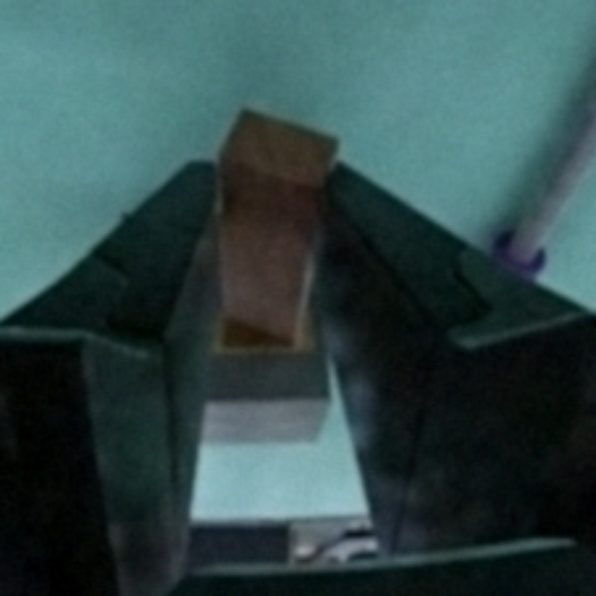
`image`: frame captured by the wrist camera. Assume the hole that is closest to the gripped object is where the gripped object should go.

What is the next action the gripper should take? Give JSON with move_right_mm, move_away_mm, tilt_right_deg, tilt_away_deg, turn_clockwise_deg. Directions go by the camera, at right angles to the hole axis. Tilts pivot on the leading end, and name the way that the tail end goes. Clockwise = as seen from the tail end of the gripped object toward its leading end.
{"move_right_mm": 0.0, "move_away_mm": 0.4, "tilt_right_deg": 0, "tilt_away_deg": 0, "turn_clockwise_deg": -23}

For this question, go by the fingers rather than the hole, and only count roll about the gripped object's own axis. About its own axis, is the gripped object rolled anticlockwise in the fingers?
No
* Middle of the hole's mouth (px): (261, 329)
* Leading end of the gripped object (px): (262, 321)
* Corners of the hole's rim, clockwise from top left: (219, 311), (301, 310), (304, 347), (219, 348)
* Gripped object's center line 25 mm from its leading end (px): (268, 256)
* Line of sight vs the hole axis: 24°
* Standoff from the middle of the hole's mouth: 4.3 mm
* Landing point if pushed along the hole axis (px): (261, 331)
